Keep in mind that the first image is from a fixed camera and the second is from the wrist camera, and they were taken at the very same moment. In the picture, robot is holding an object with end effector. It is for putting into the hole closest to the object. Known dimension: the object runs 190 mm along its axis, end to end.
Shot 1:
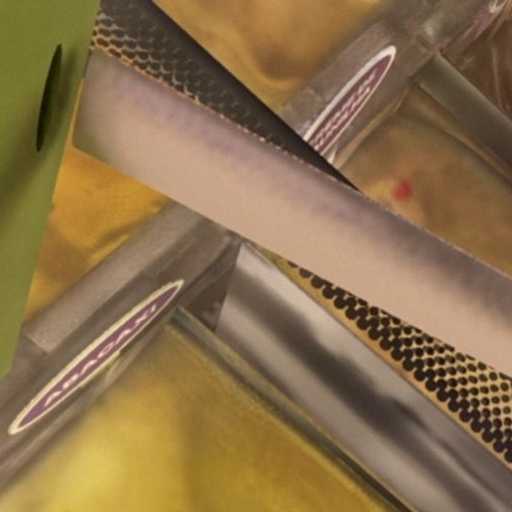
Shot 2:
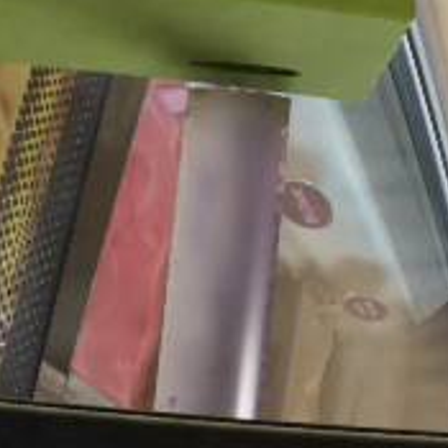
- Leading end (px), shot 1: (83, 98)
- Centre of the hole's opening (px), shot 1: (48, 100)
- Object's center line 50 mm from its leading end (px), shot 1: (401, 270)
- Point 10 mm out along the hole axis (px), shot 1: (117, 142)
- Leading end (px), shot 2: (239, 93)
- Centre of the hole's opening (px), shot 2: (245, 68)
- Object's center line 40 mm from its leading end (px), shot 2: (214, 347)
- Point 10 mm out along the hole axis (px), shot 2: (239, 129)
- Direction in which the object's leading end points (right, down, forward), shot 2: [0.10, -0.99, 0.10]
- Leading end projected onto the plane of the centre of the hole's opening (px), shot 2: (241, 79)
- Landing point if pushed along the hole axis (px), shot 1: (68, 88)
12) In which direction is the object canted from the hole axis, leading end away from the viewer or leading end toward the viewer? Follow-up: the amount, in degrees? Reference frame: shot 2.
Toward, 5°
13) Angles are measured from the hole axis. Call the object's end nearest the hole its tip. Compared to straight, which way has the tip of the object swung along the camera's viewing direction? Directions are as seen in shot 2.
Toward the camera
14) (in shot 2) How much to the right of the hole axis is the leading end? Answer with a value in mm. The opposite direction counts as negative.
-0.6
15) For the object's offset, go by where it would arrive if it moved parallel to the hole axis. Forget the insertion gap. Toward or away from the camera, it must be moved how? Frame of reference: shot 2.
Toward the camera
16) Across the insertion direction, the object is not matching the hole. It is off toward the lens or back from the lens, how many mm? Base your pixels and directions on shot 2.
Back from the lens, 5.0 mm.
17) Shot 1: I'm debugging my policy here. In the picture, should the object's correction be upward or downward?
Downward
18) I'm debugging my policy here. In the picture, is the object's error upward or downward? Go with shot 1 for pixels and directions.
Upward
